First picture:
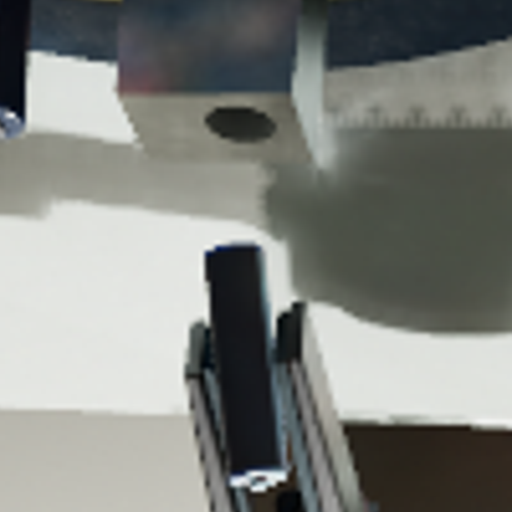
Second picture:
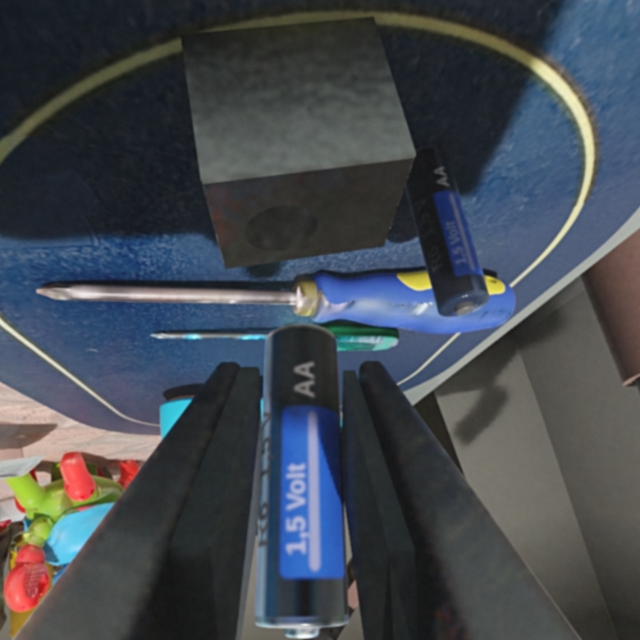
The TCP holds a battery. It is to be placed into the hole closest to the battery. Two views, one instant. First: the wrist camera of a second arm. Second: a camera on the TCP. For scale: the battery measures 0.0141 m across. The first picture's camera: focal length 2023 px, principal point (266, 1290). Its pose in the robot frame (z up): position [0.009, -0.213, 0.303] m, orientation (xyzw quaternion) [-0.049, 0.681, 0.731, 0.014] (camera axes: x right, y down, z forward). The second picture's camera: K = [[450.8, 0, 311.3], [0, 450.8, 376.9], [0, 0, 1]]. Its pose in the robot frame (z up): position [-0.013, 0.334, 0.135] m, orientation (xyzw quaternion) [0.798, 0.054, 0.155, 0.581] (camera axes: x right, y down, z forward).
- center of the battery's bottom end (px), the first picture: (233, 250)
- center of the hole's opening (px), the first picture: (240, 124)
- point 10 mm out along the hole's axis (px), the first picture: (236, 170)
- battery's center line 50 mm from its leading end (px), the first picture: (259, 485)
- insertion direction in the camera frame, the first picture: [0.09, -0.99, -0.07]
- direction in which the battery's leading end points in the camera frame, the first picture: [-0.11, -0.98, -0.19]
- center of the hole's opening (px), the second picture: (281, 229)
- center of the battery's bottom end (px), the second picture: (301, 340)
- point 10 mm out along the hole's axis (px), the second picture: (289, 270)
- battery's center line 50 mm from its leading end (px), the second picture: (302, 633)
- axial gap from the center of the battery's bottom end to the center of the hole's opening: 26.5 mm
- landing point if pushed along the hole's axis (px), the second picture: (279, 225)
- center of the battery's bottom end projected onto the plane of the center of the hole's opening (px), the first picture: (244, 128)

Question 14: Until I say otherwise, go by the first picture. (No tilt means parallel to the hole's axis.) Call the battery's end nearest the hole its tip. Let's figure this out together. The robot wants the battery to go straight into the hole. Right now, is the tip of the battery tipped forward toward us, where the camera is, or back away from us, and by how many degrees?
Forward toward us, 6 degrees.

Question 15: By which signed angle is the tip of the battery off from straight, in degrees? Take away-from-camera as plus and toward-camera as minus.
-6°

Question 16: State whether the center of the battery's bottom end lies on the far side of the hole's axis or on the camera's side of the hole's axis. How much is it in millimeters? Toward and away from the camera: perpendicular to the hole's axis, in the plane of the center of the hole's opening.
far side, 1.3 mm

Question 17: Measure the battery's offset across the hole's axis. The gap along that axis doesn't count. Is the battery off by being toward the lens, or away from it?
Away from the lens, 1.3 mm.

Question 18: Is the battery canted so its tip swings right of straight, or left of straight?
Left

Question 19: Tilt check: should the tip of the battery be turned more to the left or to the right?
right
